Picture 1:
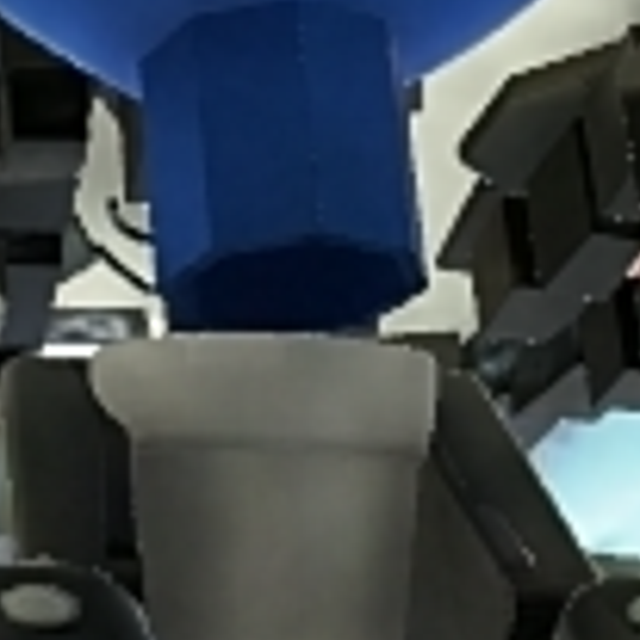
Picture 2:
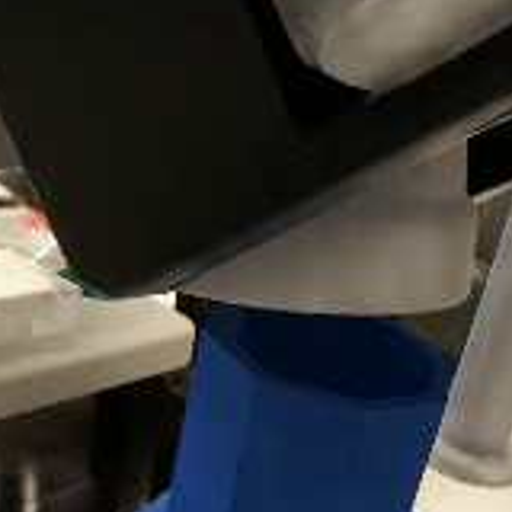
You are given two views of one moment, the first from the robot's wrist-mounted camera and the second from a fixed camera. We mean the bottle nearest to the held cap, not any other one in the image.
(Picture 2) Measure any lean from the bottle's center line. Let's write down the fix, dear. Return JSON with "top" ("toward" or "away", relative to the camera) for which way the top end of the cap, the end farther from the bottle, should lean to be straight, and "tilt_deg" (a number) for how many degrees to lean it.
{"top": "toward", "tilt_deg": 9}
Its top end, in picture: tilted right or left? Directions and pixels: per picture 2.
left
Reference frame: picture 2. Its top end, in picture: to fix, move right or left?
right
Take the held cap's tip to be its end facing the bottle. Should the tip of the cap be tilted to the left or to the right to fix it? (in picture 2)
The tip should be tilted to the left.
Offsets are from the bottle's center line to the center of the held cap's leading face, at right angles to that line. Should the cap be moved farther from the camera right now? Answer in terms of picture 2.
No
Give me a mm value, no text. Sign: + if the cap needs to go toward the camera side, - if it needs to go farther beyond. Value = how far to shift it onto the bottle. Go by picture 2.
3.6
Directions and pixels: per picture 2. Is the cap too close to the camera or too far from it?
Too far
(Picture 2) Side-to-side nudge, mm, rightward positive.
3.2 mm
